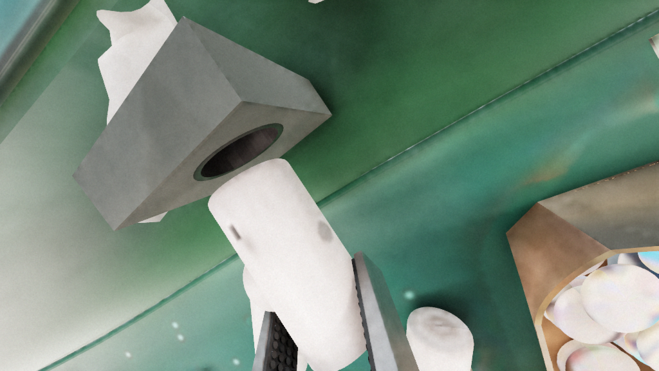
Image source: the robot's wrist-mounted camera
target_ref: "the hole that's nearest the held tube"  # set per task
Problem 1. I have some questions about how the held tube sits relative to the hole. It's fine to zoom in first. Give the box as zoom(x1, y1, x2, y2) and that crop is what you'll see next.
zoom(50, 11, 410, 371)
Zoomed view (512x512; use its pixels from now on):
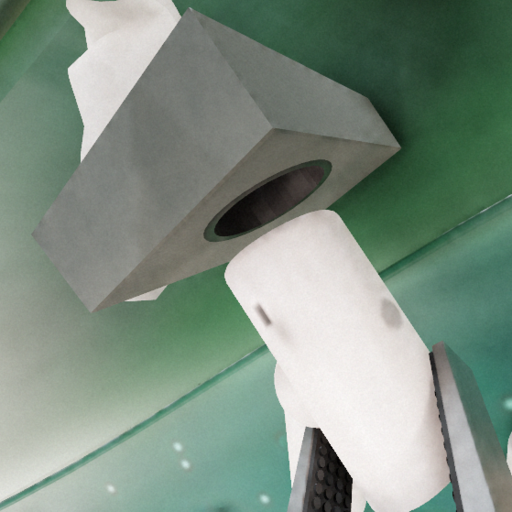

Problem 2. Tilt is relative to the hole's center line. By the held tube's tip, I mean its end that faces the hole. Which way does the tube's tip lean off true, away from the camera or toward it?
Away

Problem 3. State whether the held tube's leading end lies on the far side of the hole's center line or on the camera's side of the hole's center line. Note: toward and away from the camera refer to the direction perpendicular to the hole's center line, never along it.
Camera's side

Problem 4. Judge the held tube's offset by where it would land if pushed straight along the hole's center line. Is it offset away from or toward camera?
Toward

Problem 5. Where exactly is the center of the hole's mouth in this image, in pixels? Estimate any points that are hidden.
(273, 202)

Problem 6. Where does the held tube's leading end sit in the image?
(281, 241)

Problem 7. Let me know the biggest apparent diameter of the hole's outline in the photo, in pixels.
126

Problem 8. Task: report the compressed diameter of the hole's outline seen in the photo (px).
34

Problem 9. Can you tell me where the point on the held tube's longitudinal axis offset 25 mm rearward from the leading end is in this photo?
(319, 298)

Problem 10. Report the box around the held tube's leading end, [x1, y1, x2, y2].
[222, 206, 332, 274]

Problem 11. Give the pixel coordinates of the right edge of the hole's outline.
(324, 172)

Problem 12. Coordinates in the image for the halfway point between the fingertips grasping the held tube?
(388, 391)

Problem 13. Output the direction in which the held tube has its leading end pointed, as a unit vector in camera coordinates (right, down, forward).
[-0.56, -0.83, 0.03]

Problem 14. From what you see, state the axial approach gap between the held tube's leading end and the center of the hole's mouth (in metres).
0.015

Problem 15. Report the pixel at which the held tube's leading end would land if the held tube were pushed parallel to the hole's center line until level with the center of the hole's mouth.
(257, 207)

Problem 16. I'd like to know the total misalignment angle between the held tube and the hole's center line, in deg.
4.9
